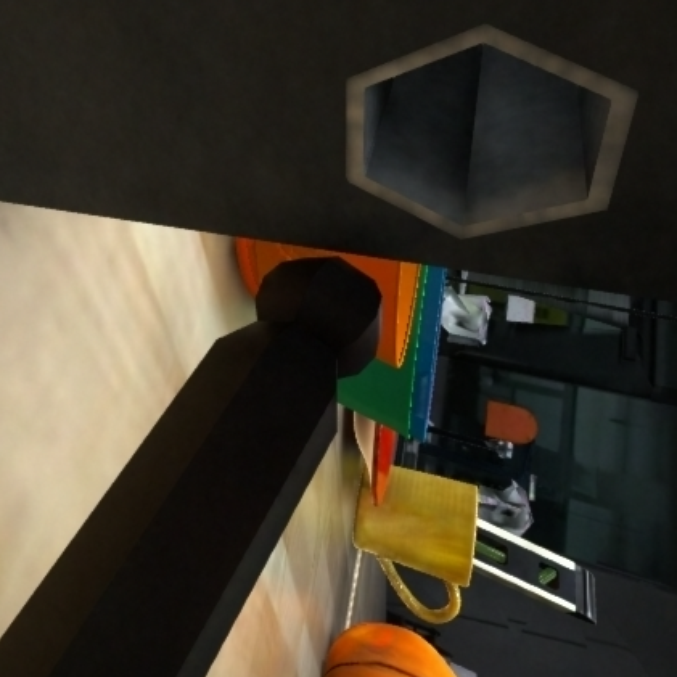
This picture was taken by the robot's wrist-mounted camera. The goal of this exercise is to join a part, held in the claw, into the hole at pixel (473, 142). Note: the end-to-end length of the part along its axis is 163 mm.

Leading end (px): (340, 281)
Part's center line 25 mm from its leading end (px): (162, 559)
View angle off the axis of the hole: 32.3°
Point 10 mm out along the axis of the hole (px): (463, 235)
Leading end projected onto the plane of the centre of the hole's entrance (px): (347, 257)

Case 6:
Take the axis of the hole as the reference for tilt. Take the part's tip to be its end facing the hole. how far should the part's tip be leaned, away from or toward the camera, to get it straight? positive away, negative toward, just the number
+4.8°

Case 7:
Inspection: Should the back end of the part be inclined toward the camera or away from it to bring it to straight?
The back end should be inclined 4.8° toward the camera.

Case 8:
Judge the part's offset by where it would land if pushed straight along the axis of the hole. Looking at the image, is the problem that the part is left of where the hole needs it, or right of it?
It's left of it.

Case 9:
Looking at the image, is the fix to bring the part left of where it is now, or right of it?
The fix is to bring it right.

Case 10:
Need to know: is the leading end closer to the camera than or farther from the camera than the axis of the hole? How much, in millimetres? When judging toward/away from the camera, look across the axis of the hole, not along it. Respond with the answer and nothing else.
Farther, 12.9 mm

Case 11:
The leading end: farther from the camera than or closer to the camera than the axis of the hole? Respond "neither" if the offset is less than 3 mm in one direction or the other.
Farther

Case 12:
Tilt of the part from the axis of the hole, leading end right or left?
Right
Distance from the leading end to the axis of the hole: 14.6 mm
